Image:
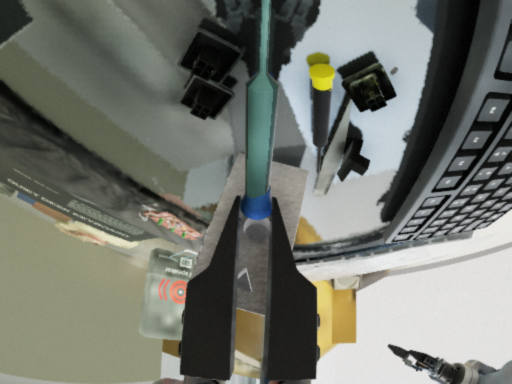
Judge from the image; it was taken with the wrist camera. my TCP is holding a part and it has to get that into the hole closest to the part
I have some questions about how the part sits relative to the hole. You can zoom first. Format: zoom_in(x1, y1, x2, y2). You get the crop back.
zoom_in(180, 100, 350, 270)
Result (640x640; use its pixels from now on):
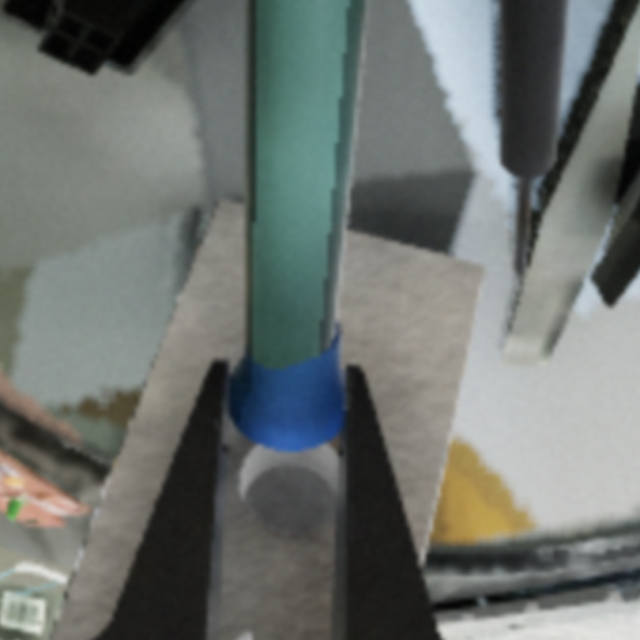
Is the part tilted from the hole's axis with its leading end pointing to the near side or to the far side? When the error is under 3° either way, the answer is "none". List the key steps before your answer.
Leading end at [288, 408]
30 mm back along its center line: [302, 151]
If it were straight, that would be at [303, 224]
The difference has a component of 80.4 px to the far side
At about 11.16 px/mm, that's 80.4 / 11.16 = 7.2 mm
Its back end leans asin(7.2 / 30) = 14° that way, so its leading end points to the near side
Final answer: Near side
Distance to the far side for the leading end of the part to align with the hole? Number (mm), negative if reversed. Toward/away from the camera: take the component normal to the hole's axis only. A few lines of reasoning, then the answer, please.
Leading end at [288, 408], hole at [293, 481]
Gap along the axis ≈ 18.4 mm
Pushed straight in, it lands at [282, 473]
Its miss has a component of 7.2 px to the far side
Scale that way ≈ 8.15 px/mm
Offset = 7.2 / 8.15 = 0.9 mm
Final answer: -0.9
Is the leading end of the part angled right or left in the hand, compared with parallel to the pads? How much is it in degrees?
0°
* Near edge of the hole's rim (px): [288, 533]
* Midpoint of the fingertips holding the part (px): [290, 360]
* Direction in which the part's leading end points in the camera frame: [-0.03, 0.67, 0.74]
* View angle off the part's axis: 38°
